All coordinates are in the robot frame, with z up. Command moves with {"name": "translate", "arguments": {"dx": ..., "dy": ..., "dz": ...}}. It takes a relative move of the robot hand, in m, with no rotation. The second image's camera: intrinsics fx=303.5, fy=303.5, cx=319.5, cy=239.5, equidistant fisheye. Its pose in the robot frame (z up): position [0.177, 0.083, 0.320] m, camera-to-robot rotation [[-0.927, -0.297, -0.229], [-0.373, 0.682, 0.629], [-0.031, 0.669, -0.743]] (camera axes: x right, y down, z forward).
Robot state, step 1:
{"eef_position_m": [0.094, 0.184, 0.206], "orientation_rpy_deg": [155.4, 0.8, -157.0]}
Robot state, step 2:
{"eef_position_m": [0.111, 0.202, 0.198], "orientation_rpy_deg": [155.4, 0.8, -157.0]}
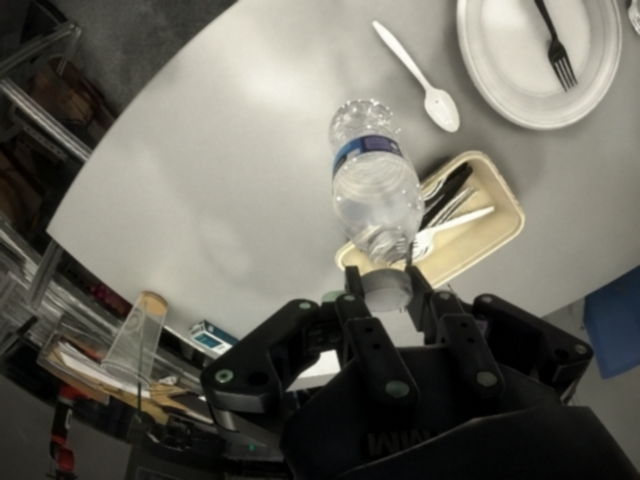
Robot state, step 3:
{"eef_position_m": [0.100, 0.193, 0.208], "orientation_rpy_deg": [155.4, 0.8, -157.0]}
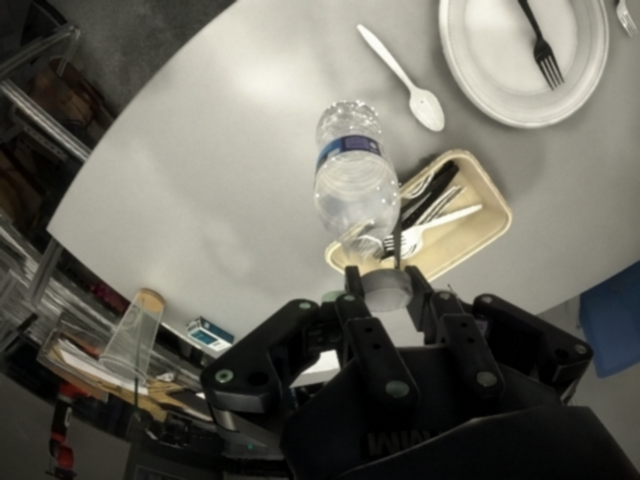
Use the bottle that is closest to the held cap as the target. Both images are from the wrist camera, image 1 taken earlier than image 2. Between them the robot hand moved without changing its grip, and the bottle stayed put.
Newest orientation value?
[155.4, 0.8, -157.0]

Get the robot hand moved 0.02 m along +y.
{"name": "translate", "arguments": {"dx": 0.000, "dy": 0.020, "dz": 0.000}}
